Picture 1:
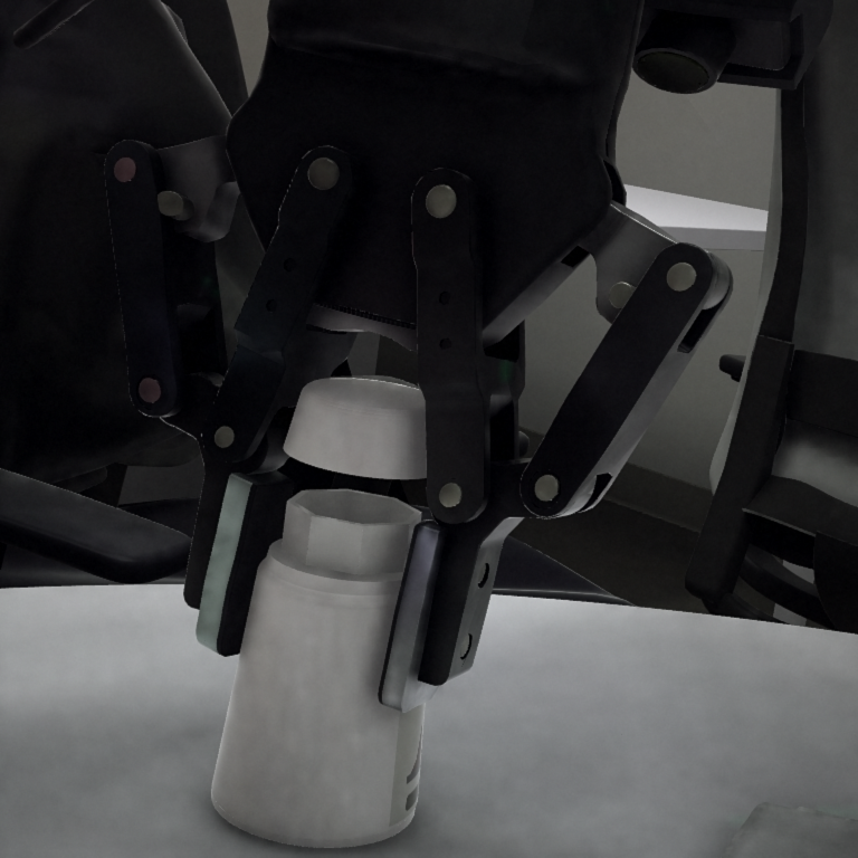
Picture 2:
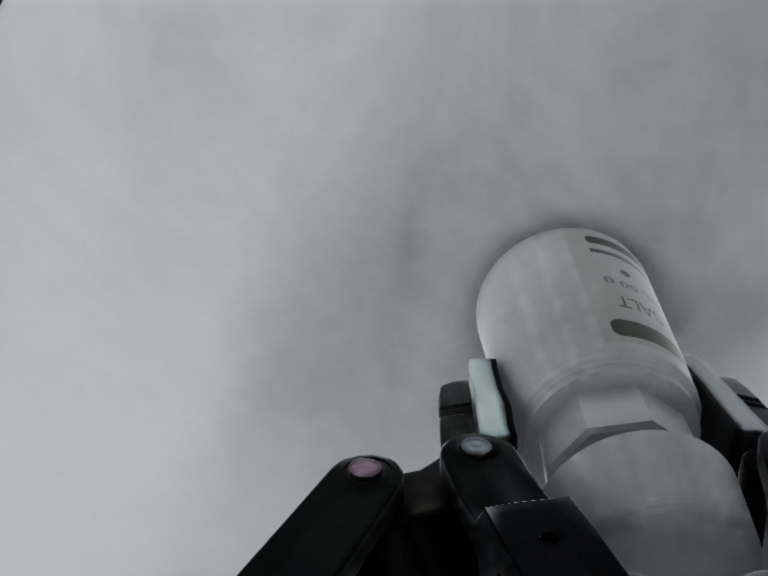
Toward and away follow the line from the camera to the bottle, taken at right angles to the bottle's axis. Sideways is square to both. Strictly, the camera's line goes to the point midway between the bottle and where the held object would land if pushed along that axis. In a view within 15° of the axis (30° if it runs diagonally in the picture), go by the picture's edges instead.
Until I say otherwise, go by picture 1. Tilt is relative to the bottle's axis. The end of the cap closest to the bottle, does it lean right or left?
It leans left.
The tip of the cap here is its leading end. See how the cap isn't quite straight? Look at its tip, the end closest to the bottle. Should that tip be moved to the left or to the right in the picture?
Right
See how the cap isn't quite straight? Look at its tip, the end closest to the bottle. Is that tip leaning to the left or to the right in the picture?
Left
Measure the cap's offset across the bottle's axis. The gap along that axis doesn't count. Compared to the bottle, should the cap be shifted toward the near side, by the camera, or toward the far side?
Toward the near side, 2.4 mm.
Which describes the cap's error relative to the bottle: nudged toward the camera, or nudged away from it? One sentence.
It's nudged away from the camera.
